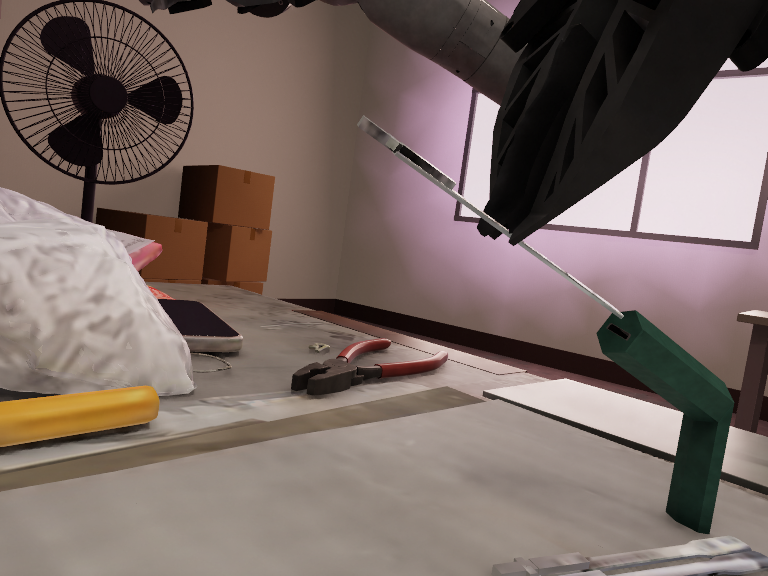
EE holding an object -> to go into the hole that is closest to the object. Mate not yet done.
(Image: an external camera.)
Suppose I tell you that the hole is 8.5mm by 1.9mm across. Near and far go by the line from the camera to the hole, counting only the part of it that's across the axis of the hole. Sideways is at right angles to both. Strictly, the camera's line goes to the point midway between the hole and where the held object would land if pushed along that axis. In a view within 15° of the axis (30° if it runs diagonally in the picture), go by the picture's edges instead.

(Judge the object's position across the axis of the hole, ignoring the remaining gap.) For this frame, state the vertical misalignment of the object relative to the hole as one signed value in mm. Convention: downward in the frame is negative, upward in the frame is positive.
+4 mm
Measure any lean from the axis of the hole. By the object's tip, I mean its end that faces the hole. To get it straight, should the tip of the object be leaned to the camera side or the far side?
Lean it 3° to the far side.
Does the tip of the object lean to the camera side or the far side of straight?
It leans to the camera side, by 3°.
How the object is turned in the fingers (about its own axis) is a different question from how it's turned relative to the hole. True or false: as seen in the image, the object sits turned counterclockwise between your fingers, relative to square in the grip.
False
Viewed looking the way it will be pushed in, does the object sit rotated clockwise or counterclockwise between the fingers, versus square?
clockwise
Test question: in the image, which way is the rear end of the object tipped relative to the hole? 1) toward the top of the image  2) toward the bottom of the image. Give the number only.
2
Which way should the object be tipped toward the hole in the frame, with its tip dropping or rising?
dropping
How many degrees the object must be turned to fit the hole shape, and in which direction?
10° counterclockwise
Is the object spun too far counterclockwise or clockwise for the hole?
Clockwise
